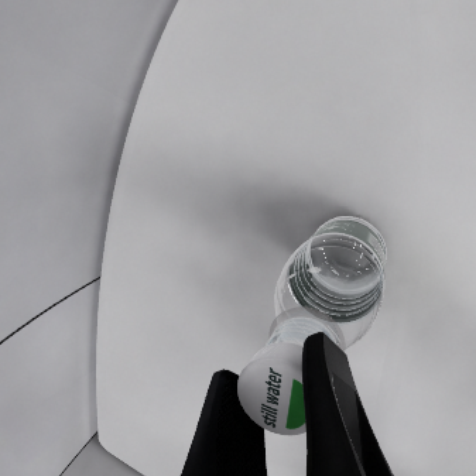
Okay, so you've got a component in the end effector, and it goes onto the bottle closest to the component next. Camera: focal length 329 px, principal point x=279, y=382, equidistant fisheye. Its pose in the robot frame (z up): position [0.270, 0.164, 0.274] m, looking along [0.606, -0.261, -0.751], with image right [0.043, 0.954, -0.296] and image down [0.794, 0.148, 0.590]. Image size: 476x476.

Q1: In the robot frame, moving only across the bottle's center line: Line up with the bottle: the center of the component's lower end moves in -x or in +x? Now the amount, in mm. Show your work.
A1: Move right ≈ -0.6 mm, along [0.36, 0.93, 0.00]
Move away from the camera ≈ -2.3 mm, along [0.93, -0.36, 0.00]
x: -0.6 × 0.36 + -2.3 × 0.93 = -2.4 mm
So: -x, 2.4 mm
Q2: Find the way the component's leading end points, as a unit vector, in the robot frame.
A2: [0.10, 0.06, -0.99]
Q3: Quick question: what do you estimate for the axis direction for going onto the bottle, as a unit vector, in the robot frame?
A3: [0.00, 0.00, -1.00]
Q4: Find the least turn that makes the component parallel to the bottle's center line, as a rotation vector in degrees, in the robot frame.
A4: [-3, 5, 0]
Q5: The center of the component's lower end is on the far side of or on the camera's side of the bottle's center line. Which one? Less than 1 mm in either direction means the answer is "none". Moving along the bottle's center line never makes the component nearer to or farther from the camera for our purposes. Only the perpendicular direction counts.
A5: far side
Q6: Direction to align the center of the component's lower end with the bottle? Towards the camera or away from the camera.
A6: towards
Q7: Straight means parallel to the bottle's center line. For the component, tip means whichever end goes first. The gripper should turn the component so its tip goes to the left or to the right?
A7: So the tip goes to the left.
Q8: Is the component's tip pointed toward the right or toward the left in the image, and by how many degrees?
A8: Toward the right, 5°
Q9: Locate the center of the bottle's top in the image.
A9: x=295, y=367
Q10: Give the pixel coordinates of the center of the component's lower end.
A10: x=289, y=382
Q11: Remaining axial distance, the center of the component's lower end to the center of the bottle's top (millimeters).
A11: 6.3 mm
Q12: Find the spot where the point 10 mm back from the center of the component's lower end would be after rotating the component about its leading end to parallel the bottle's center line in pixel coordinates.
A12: x=281, y=399
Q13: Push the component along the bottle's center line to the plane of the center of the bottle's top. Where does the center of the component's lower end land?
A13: x=294, y=372
